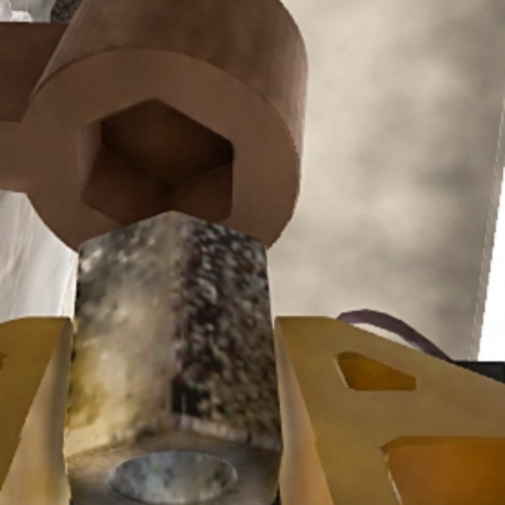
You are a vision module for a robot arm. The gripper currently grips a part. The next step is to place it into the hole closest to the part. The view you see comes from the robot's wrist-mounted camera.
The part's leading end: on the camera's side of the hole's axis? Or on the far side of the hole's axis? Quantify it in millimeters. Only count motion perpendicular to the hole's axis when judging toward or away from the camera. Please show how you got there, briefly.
Leading end at [172, 272], hole at [154, 172]
Gap along the axis ≈ 20.2 mm
Pushed straight in, it lands at [201, 147]
Its miss has a component of 37.0 px towards the camera
Scale that way ≈ 7.05 px/mm
Offset = 37.0 / 7.05 = 5.2 mm
So: camera's side, 5.2 mm
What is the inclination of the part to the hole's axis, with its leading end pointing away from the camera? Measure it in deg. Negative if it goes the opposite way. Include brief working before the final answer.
Leading end at [172, 272]
10 mm back along its center line: [173, 374]
If it were straight, that would be at [153, 354]
The difference has a component of 18.8 px away from the camera
At about 8.33 px/mm, that's 18.8 / 8.33 = 2.3 mm
Its tail end leans asin(2.3 / 10) = 13° that way, so its leading end points towards the camera
So: -13
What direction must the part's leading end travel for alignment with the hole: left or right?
left
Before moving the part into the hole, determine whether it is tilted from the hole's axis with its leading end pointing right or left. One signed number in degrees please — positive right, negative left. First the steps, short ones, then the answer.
Leading end at [172, 272]
10 mm back along its center line: [173, 374]
If it were straight, that would be at [153, 354]
The difference has a component of 24.5 px right
At about 11.52 px/mm, that's 24.5 / 11.52 = 2.1 mm
Its tail end leans asin(2.1 / 10) = 12° that way, so its leading end points left
So: -12
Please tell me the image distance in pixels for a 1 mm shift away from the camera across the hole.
6.9
